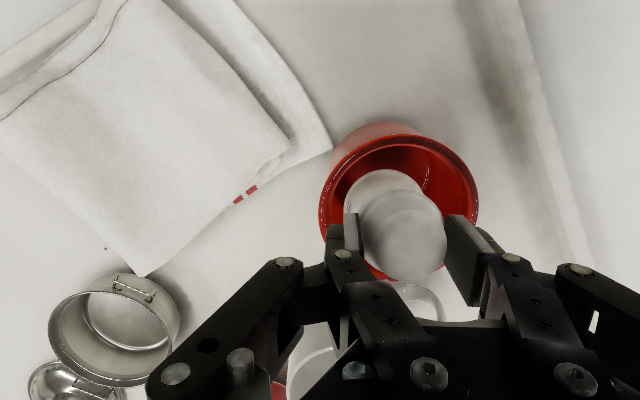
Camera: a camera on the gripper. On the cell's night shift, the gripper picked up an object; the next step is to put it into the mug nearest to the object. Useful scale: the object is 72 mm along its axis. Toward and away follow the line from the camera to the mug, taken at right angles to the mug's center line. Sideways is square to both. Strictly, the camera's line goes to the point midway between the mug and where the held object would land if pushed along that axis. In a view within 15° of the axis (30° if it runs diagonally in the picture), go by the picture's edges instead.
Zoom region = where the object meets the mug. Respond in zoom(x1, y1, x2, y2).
zoom(220, 80, 530, 390)
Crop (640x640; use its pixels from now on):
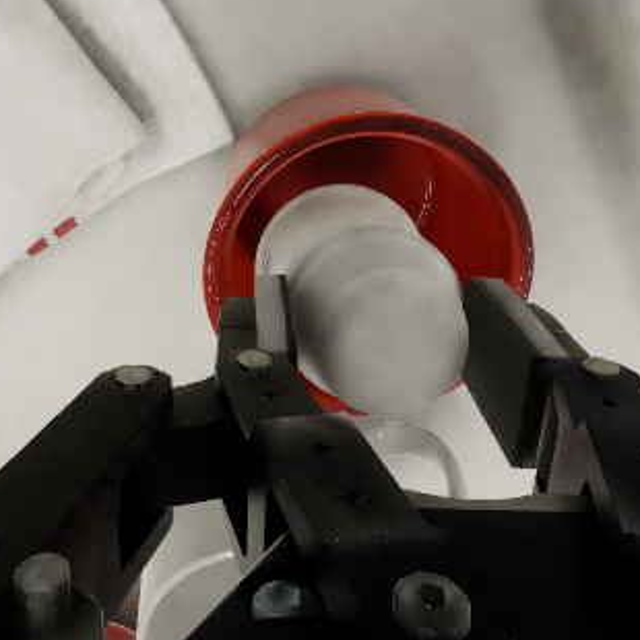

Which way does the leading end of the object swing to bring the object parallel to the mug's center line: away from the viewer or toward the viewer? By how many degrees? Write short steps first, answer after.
If it were straight, the object would be seen about 25° from end-on
It's seen about 14° from end-on
Its tail end leans 25 - 14 = 11° toward the viewer, so its leading end points away from the viewer
Answer: 11° toward

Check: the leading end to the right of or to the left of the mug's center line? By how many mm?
5.7 mm left

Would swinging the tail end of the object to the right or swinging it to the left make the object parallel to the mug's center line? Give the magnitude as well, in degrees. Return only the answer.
4° left

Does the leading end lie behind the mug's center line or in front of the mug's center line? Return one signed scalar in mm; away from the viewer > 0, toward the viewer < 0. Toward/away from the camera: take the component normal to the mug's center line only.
-7.8

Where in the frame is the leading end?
(339,267)

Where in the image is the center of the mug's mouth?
(365,277)

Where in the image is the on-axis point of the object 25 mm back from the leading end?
(354,289)

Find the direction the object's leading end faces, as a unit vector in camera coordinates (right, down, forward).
[0.02, -0.18, 0.98]

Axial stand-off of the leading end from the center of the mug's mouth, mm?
4.5 mm

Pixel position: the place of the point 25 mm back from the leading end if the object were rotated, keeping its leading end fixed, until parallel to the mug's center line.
(354,308)

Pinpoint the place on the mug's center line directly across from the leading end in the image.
(368,284)

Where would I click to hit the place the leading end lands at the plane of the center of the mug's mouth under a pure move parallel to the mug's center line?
(336,261)
